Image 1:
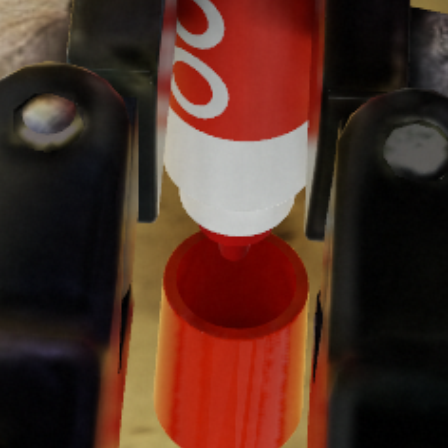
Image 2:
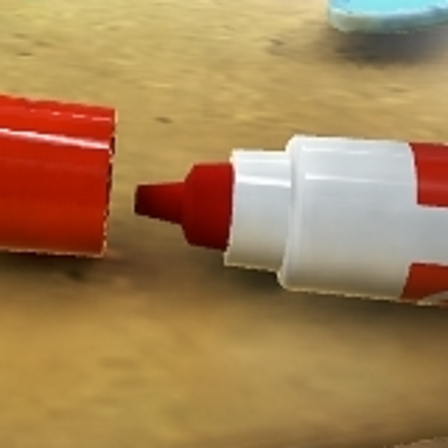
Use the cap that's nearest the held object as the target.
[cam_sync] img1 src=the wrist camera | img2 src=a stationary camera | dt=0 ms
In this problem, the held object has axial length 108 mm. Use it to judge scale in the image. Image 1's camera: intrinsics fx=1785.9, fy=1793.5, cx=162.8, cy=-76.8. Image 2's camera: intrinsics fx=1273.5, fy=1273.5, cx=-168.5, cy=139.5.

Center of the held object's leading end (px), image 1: (233, 249)
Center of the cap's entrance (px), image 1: (236, 279)
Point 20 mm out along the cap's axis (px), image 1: (244, 158)
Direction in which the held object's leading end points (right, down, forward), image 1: [-0.01, 0.76, 0.66]
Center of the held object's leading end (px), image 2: (135, 199)
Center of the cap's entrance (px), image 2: (110, 182)
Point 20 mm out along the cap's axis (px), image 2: (301, 200)
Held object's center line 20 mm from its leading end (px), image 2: (326, 215)
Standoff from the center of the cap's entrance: 2.8 mm
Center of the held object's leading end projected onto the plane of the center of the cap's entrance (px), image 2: (108, 196)
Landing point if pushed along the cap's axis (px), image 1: (232, 265)
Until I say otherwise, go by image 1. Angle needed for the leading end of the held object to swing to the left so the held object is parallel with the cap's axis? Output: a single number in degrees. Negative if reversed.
0
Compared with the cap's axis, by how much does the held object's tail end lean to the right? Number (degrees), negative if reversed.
0
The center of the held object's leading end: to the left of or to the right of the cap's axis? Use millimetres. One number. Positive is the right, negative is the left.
-0.5
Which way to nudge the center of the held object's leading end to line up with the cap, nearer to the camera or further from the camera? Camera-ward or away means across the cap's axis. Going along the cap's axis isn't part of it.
Nearer
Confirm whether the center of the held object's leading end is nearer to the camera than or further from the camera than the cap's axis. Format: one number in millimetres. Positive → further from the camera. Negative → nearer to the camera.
2.0
